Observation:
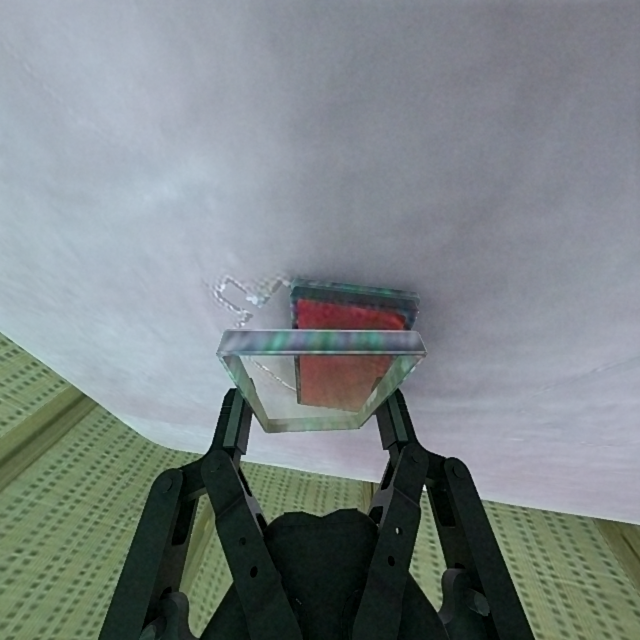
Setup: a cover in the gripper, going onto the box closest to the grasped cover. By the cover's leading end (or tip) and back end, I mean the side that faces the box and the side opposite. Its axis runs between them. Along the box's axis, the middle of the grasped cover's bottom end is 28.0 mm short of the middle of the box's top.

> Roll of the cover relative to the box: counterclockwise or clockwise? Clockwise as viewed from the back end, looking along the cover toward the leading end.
clockwise
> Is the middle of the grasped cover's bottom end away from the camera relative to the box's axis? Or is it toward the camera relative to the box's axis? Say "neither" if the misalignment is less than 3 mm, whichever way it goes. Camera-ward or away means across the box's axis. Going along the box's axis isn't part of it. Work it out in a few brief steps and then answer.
Leading end at (316, 390), box at (341, 369)
Gap along the axis ≈ 28.0 mm
Pushed straight on, it lands at (324, 358)
Its miss has a component of 7.9 px toward the camera
Scale that way ≈ 0.88 px/mm
Offset = 7.9 / 0.88 = 9.0 mm
Answer: toward
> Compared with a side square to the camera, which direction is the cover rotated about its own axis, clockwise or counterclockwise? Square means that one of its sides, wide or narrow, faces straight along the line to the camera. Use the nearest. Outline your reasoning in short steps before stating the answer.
Across its leading end, its midline runs from (252, 391) to (378, 389)
Square to the camera, that would run from (253, 393) to (379, 388)
So it's rolled about 4° clockwise
Answer: clockwise
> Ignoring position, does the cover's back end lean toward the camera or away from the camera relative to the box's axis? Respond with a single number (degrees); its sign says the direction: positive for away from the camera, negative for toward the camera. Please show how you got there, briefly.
Leading end at (316, 390)
10 mm back along its center line: (317, 407)
If it were straight, that would be at (313, 405)
The difference has a component of 1.8 px away from the camera
At about 0.88 px/mm, that's 1.8 / 0.88 = 2.0 mm
Its back end leans asin(2.0 / 10) = 12° that way, so its leading end points toward the camera
Answer: +12
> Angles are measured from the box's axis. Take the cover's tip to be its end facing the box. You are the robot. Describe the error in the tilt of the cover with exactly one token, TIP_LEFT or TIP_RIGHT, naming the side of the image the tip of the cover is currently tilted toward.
TIP_LEFT
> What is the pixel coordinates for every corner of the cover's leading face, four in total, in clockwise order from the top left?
(220, 328), (421, 330), (358, 417), (266, 419)
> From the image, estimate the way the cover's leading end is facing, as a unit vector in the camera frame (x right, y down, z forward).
[-0.04, -0.77, 0.64]
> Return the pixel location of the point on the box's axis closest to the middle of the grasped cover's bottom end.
(337, 403)
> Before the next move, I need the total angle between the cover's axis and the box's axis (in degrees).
18°
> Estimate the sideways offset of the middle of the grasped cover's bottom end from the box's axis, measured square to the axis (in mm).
17.1 mm
